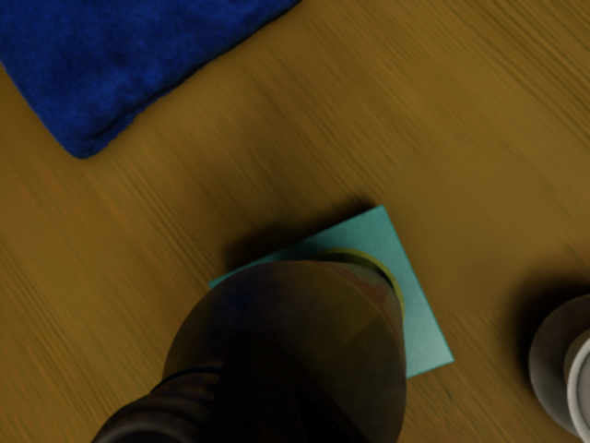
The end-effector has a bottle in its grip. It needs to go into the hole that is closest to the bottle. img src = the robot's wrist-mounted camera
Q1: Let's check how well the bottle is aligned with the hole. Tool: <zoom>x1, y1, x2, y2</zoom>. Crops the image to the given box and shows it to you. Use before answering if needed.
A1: <zoom>210, 183, 470, 443</zoom>
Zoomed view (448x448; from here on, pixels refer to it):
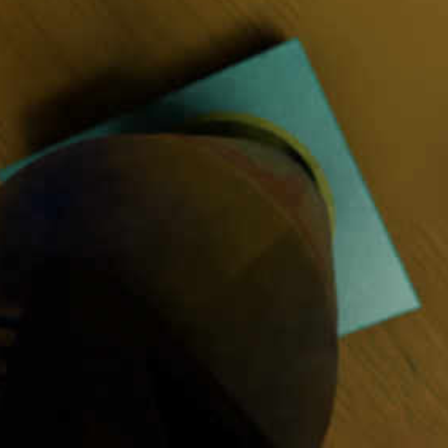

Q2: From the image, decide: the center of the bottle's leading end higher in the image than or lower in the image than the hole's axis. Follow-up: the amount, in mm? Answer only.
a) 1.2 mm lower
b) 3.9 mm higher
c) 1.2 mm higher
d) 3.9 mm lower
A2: d

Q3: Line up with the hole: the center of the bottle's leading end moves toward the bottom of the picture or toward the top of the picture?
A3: Up

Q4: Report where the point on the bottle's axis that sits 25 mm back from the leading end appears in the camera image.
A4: (224, 242)

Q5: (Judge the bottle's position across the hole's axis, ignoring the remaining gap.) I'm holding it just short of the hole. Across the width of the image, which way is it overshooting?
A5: To the right.

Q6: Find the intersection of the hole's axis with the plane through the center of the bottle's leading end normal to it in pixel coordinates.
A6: (225, 220)

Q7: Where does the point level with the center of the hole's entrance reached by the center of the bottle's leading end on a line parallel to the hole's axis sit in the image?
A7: (235, 228)

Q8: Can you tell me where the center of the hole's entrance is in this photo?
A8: (226, 217)

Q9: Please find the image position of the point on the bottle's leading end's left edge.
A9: (144, 227)

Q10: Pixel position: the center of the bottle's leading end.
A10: (235, 231)

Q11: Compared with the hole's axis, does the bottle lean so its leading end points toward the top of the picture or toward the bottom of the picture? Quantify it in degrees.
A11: 5.2 degrees down

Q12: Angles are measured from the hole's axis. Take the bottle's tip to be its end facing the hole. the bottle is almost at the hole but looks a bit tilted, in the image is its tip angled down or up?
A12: its tip is angled down.

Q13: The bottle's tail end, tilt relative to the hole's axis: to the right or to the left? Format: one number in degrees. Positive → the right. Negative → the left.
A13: -4.9

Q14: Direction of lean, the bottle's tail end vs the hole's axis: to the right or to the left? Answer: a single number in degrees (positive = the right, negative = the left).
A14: -4.9

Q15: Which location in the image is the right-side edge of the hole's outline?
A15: (326, 220)

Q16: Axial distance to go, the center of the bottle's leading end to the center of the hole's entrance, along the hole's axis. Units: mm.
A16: Hard to tell when looking along the axis: roughly 0 to 19 mm. A look from the side would help.
